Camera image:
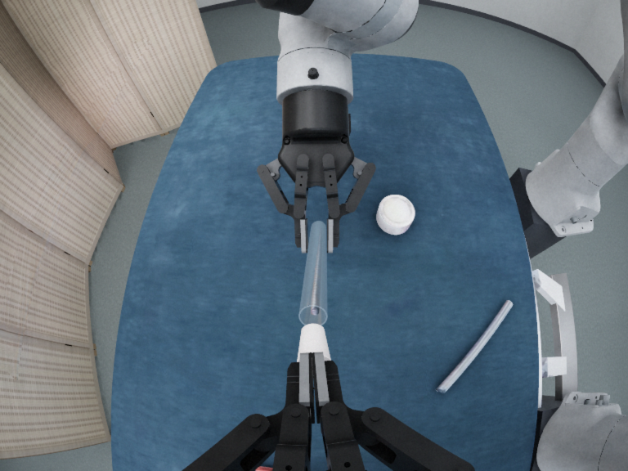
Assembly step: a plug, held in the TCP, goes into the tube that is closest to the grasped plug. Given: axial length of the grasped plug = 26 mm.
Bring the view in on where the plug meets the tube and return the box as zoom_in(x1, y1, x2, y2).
zoom_in(260, 280, 360, 380)
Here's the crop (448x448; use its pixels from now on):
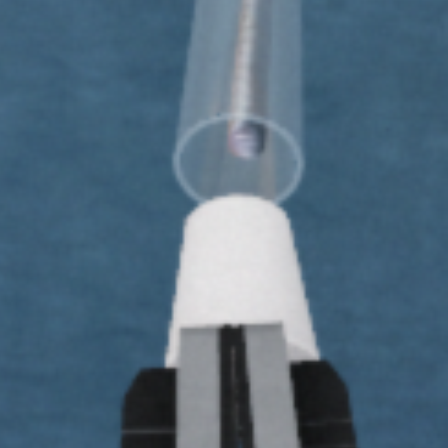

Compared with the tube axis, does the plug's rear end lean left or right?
right

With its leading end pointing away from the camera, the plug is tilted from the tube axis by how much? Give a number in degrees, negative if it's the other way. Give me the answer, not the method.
-14

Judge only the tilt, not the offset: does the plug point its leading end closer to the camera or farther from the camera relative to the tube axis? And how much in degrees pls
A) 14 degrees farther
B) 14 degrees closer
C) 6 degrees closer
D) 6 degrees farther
B

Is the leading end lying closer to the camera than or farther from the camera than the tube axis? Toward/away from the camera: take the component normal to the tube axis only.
closer
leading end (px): (237, 222)
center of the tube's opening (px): (238, 166)
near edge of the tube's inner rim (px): (240, 120)
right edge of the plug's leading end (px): (289, 222)
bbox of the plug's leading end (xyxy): [185, 192, 288, 250]
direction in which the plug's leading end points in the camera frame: [-0.03, -0.58, 0.82]
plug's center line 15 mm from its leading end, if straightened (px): (233, 290)
